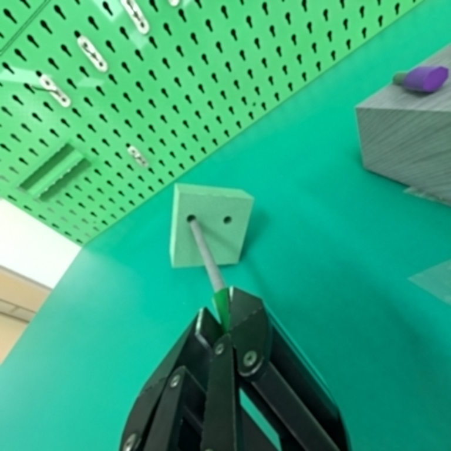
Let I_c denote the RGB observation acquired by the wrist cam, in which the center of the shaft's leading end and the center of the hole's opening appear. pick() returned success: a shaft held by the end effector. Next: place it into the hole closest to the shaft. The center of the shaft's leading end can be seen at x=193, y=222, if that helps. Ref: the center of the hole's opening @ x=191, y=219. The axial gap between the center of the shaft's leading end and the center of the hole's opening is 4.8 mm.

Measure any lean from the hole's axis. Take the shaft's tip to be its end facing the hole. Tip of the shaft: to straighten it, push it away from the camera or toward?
Away
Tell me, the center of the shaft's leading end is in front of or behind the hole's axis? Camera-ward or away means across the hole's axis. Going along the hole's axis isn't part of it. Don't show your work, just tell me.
behind
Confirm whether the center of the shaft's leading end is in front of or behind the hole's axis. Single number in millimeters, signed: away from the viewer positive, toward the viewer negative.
1.8
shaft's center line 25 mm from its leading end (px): x=199, y=235
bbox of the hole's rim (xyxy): [186, 214, 196, 223]
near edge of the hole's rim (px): x=189, y=214
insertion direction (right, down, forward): [-0.33, -0.43, 0.84]
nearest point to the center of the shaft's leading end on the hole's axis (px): x=192, y=221
